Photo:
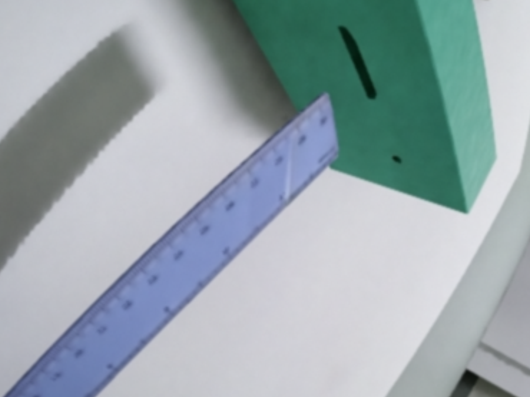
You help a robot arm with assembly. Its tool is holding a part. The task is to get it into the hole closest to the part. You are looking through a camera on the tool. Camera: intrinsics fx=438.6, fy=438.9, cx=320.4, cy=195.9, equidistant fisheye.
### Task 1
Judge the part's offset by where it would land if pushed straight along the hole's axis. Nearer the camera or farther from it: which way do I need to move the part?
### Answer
Nearer the camera.
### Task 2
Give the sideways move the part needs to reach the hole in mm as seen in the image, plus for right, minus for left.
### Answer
-5.8 mm
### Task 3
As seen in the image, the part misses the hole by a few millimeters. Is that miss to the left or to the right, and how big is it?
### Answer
To the right, 5.8 mm
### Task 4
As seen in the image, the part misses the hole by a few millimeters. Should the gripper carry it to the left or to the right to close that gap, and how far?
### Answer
To the left, 5.8 mm
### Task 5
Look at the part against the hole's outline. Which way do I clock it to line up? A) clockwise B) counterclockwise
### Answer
B
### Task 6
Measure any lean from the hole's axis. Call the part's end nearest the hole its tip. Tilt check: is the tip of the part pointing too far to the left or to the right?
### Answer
right
